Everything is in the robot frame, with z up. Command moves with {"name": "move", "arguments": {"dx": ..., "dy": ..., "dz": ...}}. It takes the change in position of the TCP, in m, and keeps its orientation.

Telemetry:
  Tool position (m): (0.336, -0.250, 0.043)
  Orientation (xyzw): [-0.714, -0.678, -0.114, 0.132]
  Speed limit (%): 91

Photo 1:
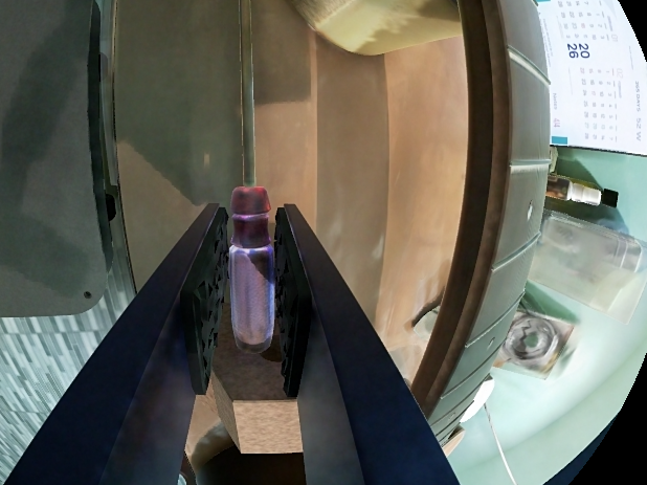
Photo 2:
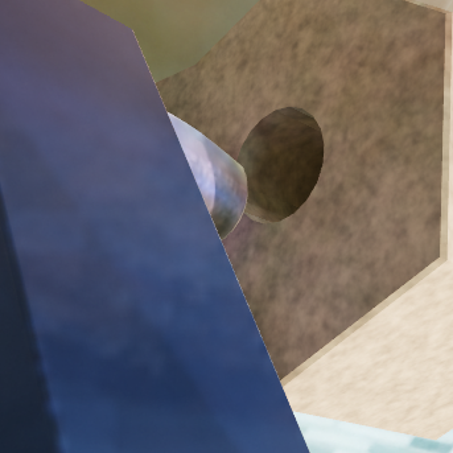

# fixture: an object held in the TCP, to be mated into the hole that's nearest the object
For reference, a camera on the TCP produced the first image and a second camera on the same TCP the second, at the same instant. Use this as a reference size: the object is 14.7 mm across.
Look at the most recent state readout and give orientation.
[-0.714, -0.678, -0.114, 0.132]

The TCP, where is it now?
(0.336, -0.250, 0.043)
